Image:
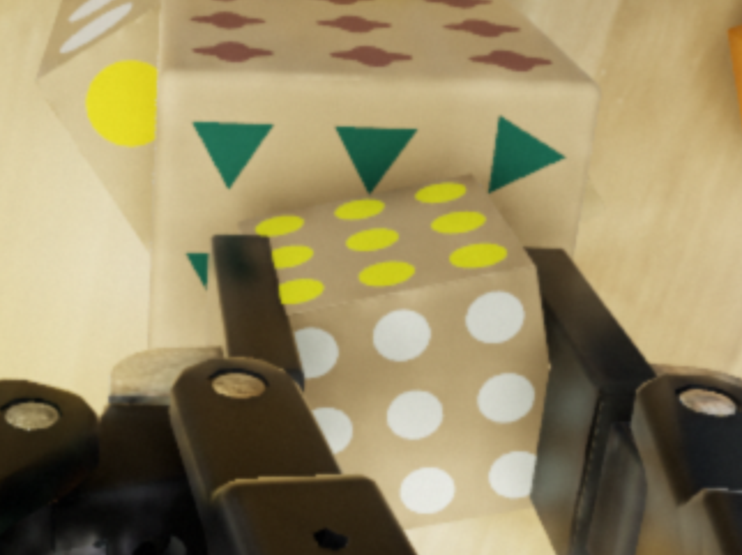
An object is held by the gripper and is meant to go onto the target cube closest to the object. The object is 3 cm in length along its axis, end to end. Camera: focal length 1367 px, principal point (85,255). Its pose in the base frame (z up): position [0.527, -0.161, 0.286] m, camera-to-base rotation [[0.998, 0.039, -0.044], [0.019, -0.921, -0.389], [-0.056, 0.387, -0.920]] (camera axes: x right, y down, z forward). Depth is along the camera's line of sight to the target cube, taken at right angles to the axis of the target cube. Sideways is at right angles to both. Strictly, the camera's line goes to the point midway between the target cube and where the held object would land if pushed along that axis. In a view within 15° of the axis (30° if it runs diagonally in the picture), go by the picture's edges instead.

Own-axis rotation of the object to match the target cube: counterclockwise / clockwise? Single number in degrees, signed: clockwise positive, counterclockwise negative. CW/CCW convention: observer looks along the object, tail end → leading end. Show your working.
Across its leading end, its midline runs from (257,323) to (487,278)
Matched to the target cube, that would run from (255,297) to (487,305)
So it's rolled about 14° counterclockwise
Answer: 14
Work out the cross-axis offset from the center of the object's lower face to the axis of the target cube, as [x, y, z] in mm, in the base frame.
[-1.3, 2.1, 0.0]
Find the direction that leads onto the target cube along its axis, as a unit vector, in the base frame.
[0.00, 0.00, -1.00]
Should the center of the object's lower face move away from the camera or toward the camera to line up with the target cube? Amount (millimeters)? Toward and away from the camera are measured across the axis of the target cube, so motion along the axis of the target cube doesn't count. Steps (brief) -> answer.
Leading end at (371,301), target cube at (360,279)
Gap along the axis ≈ 1.9 mm
Pushed straight on, it lands at (369,295)
Its miss has a component of 17.3 px away from the camera
Scale that way ≈ 7.02 px/mm
Offset = 17.3 / 7.02 = 2.5 mm
Answer: toward, 2.5 mm
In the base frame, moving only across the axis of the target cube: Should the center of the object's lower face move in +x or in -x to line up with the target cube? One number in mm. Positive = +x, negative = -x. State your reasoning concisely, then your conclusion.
Move right ≈ -0.4 mm, along [0.93, 0.37, 0.00]
Move away from the camera ≈ -2.5 mm, along [0.37, -0.93, 0.00]
x: -0.4 × 0.93 + -2.5 × 0.37 = -1.3 mm
Answer: -1.3
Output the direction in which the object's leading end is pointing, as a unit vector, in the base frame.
[-0.02, 0.00, -1.00]
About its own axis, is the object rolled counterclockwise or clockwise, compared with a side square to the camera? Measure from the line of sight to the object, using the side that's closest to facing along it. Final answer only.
clockwise
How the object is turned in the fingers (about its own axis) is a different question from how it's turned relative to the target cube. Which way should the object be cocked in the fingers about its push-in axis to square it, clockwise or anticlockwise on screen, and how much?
clockwise, 14°
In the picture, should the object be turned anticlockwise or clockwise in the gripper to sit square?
clockwise
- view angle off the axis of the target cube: 25°
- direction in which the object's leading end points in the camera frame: [0.04, -0.38, 0.92]
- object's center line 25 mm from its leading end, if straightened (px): (402,395)
